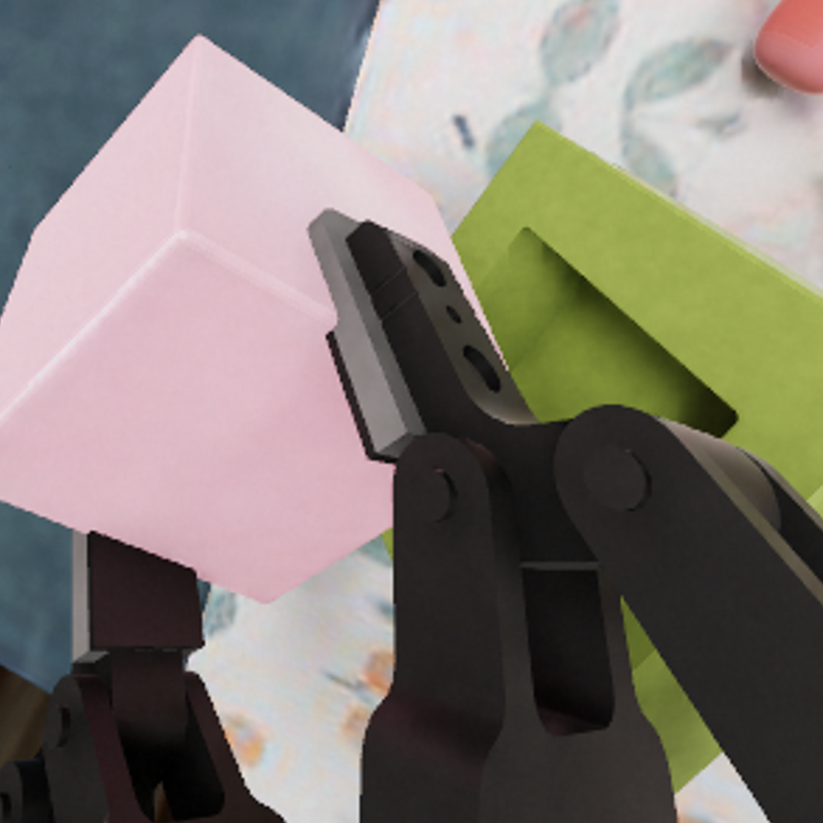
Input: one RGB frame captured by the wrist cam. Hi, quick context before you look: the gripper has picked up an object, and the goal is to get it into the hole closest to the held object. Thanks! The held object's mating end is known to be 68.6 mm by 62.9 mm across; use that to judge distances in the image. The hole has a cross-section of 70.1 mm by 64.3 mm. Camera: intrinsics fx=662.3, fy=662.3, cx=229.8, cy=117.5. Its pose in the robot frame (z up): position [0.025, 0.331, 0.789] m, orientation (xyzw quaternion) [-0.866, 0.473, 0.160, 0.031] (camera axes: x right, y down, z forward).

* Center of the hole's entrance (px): (515, 417)
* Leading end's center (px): (358, 382)
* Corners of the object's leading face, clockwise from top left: (255, 351), (433, 194), (541, 437), (267, 609)
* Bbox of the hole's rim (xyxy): [378, 224, 742, 670]
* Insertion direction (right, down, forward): [0.85, 0.41, 0.34]
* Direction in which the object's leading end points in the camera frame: [0.80, 0.52, 0.31]
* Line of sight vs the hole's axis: 41°
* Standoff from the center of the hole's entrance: 39.7 mm
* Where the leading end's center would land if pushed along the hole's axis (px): (489, 427)
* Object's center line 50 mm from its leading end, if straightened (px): (154, 312)

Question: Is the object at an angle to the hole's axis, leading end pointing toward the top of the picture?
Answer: No

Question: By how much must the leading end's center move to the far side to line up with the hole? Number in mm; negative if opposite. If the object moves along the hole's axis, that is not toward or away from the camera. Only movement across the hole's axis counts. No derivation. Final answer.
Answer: -6.8

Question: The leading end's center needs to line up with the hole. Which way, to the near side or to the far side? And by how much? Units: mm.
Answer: Near side, 6.8 mm

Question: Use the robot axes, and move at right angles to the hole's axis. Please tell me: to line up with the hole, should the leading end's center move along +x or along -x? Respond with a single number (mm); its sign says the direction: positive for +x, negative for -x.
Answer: +7.2

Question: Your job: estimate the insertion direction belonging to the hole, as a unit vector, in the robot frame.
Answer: [0.01, -0.84, -0.54]

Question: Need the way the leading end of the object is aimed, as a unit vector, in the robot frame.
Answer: [-0.11, -0.87, -0.49]

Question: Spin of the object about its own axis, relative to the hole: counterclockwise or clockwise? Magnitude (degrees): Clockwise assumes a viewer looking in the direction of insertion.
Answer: Clockwise, 12°

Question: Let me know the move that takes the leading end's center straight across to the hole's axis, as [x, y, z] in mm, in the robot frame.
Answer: [7.2, -1.8, 2.9]
